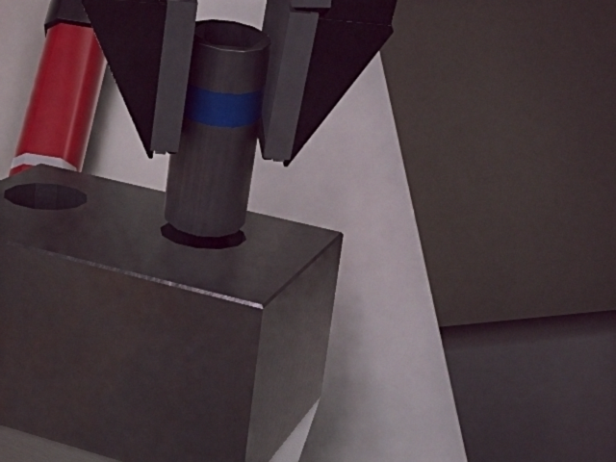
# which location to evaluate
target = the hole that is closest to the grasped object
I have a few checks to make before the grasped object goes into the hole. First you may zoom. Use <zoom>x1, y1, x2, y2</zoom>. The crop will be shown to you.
<zoom>30, 0, 350, 320</zoom>
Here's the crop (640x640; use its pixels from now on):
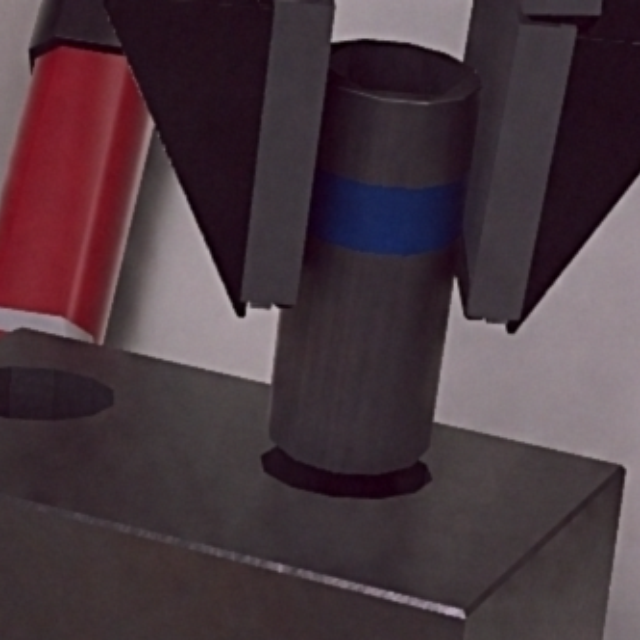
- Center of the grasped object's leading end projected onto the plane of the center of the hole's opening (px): (345, 460)
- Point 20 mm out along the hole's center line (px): (362, 305)
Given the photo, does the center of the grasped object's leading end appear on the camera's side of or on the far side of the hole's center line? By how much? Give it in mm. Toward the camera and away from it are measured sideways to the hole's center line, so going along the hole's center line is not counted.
2.5 mm to the far side
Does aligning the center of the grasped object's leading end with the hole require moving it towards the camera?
Yes
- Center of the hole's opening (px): (346, 467)
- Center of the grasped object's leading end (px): (347, 435)
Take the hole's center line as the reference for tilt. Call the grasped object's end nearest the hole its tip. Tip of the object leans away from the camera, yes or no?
Yes
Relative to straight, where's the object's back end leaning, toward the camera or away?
It's leaning toward the camera.
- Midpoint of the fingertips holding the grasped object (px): (372, 238)
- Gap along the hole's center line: 3.2 mm
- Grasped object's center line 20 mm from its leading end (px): (367, 283)
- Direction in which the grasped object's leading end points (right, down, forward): [-0.15, 0.87, 0.47]
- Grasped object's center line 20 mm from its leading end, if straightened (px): (363, 273)
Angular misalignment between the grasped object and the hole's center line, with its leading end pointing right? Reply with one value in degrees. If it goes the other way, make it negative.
-1.5
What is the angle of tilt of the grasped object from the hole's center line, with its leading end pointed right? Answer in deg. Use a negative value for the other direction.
-1.5
